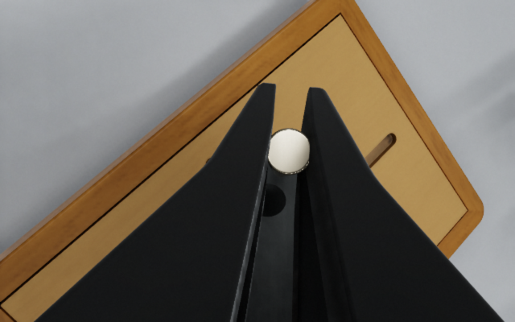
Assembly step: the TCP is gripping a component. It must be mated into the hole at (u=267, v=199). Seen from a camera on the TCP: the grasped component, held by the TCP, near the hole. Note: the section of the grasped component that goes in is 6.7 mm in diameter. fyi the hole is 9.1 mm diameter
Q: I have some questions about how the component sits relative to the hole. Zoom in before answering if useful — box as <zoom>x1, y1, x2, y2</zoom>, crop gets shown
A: <zoom>160, 20, 390, 250</zoom>
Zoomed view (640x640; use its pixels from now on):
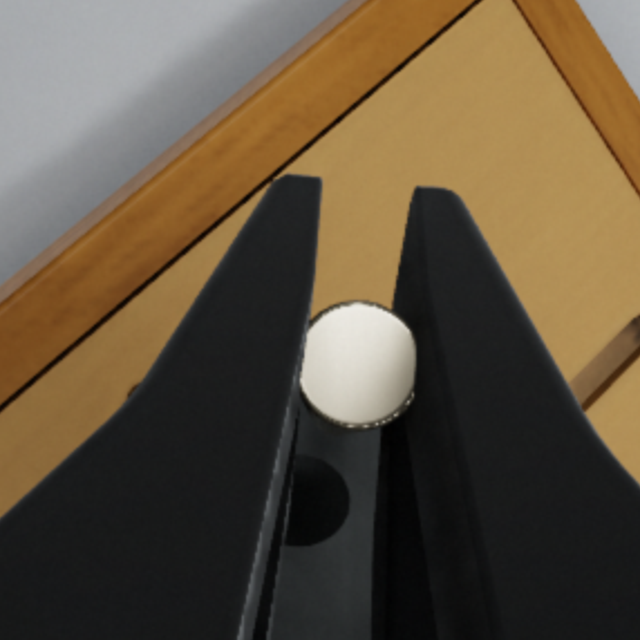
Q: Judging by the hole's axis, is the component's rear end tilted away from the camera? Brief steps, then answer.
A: Leading end at (337, 406)
30 mm back along its center line: (351, 378)
If it were straight, that would be at (355, 173)
The difference has a component of 169.8 px towards the camera
At about 11.52 px/mm, that's 169.8 / 11.52 = 14.7 mm
Its rear end leans asin(14.7 / 30) = 29° that way, so its leading end points away from the camera
Final answer: no
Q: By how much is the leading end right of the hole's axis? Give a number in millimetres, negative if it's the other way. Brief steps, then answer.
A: Leading end at (337, 406), hole at (297, 499)
Gap along the axis ≈ 3.6 mm
Pushed straight in, it lands at (335, 428)
Its miss has a component of 33.4 px right
Scale that way ≈ 11.35 px/mm
Offset = 33.4 / 11.35 = 2.9 mm
Final answer: 2.9
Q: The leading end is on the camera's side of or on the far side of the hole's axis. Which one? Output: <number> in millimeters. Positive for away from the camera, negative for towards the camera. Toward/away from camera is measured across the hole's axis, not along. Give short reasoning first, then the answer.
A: Leading end at (337, 406), hole at (297, 499)
Gap along the axis ≈ 3.6 mm
Pushed straight in, it lands at (335, 428)
Its miss has a component of 73.1 px away from the camera
Scale that way ≈ 9.76 px/mm
Offset = 73.1 / 9.76 = 7.5 mm
Final answer: 7.5
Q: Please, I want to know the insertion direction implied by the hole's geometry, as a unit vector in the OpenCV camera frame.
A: [0.00, 0.55, 0.83]
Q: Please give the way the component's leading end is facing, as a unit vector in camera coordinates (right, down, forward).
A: [0.02, 0.07, 1.00]
